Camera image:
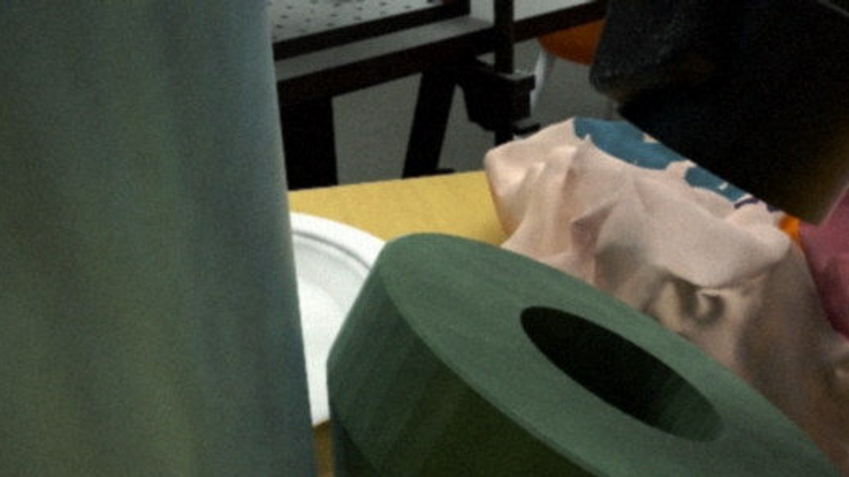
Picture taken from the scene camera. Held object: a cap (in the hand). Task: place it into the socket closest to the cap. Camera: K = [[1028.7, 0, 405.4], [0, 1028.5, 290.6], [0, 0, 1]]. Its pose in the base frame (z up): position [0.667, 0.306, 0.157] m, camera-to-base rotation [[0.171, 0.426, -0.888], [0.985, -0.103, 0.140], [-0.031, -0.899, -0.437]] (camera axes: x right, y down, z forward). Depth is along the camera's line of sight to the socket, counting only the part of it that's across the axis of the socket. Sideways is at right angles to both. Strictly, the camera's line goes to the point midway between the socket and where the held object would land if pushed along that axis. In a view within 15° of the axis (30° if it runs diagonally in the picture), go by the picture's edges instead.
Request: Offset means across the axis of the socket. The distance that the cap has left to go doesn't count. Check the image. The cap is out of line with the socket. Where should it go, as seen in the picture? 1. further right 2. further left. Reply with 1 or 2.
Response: 1
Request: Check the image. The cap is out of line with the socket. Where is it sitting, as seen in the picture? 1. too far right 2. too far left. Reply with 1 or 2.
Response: 2
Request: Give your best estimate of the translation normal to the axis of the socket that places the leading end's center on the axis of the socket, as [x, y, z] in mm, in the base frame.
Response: [6.7, 0.8, -0.4]
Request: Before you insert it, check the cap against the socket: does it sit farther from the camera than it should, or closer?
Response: Farther
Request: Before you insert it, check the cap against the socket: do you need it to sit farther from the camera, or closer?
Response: Closer
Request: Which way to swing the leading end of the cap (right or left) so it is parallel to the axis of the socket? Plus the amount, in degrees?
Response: right, 1 degree
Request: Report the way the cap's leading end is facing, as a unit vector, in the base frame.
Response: [-0.01, -0.50, -0.87]
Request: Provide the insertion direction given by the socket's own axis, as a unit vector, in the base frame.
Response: [0.00, -0.48, -0.88]
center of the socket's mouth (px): (622, 370)
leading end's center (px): (716, 167)
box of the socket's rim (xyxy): [519, 306, 725, 442]
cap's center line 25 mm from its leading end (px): (808, 25)
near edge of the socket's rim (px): (604, 401)
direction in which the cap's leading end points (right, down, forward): [-0.47, 0.83, 0.31]
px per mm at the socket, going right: 6.2
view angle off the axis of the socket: 74 degrees
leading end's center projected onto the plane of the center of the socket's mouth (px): (603, 349)
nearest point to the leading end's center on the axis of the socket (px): (739, 183)
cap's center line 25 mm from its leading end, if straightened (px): (804, 24)
